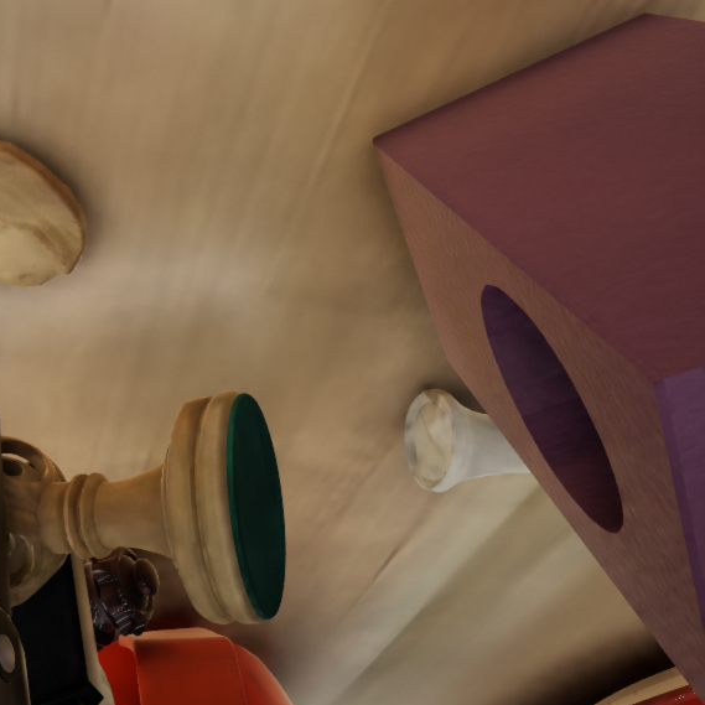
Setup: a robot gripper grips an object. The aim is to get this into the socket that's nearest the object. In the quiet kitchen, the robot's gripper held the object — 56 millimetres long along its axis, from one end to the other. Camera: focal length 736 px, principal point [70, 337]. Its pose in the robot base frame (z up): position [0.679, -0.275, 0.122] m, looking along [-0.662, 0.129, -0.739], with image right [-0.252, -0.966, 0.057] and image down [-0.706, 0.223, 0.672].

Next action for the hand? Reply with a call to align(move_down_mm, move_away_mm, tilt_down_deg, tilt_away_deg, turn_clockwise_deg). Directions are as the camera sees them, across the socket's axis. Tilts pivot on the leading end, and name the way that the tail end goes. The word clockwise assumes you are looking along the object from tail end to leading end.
align(-0.4, 8.1, 14, -6, 0)
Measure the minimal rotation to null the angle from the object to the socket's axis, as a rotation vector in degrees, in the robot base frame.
[15, 4, 3]
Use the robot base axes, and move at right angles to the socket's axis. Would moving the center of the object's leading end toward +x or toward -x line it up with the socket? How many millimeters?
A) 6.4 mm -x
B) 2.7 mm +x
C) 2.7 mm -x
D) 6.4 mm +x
A
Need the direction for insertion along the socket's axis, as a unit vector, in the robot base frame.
[0.23, -0.97, 0.00]
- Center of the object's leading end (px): [262, 501]
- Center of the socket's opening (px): [544, 404]
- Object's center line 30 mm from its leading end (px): [69, 514]
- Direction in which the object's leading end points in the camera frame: [0.89, -0.16, -0.44]
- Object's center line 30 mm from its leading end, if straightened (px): [70, 566]
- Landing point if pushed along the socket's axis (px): [561, 401]
